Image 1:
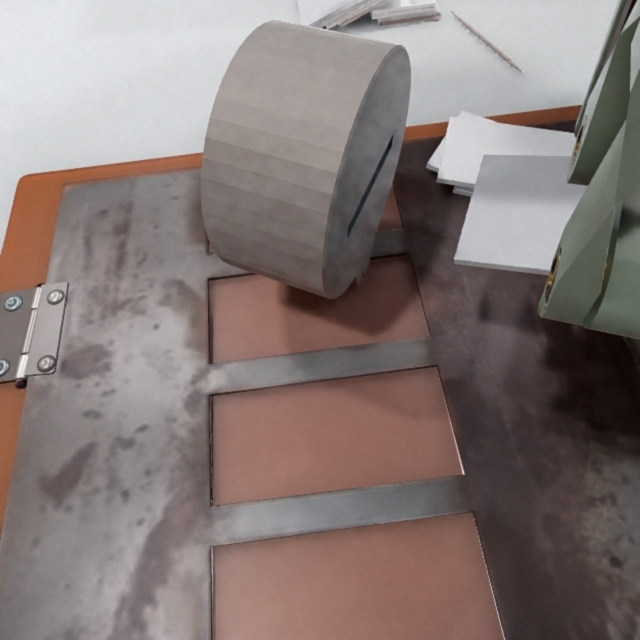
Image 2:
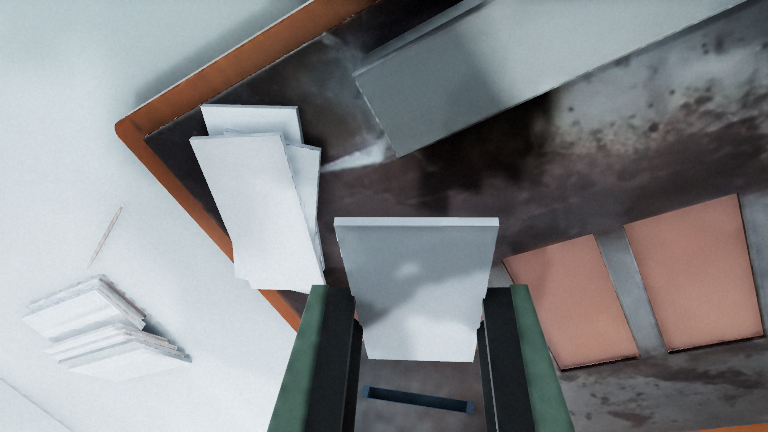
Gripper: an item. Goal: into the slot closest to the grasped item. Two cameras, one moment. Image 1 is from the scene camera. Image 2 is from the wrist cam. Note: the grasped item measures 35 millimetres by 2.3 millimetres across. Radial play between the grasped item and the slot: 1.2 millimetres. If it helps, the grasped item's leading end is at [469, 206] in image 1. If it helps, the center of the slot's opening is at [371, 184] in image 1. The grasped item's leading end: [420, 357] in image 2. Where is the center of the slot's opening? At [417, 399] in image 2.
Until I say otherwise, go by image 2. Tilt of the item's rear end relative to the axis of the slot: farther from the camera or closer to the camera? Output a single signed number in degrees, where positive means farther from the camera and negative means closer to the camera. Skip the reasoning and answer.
-15

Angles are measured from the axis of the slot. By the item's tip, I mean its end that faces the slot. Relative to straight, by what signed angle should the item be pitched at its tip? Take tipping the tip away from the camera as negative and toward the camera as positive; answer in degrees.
+15°

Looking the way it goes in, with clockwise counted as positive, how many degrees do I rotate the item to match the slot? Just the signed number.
+6

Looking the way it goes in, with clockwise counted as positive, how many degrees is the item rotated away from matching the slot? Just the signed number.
-6

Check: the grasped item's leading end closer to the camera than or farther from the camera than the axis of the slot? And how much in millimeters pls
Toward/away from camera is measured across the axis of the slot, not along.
closer, 1.7 mm

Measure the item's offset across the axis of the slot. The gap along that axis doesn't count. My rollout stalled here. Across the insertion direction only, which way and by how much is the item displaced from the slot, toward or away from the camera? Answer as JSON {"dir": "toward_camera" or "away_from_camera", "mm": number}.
{"dir": "toward_camera", "mm": 1.7}

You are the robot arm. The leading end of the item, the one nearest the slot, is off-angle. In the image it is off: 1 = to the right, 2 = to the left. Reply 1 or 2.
1

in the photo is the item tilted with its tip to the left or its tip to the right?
right
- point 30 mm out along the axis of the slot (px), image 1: [475, 212]
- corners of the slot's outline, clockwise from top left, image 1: [393, 133], [392, 145], [347, 238], [347, 228]
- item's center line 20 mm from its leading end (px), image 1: [550, 212]
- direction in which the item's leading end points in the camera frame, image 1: [-0.89, -0.17, 0.43]
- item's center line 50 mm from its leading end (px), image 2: [417, 281]
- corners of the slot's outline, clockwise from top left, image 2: [369, 386], [467, 401], [467, 412], [367, 397]
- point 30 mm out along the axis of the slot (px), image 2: [420, 349]
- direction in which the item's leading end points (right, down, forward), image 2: [0.07, 0.62, 0.78]
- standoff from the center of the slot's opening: 28.1 mm
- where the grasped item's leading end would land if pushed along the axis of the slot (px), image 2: [416, 403]
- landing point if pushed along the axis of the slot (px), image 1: [371, 180]

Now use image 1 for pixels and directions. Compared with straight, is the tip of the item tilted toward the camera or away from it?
The tip is tilted 10° away from the camera.

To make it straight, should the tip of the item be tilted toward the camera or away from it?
The tip should be tilted 10° toward the camera.
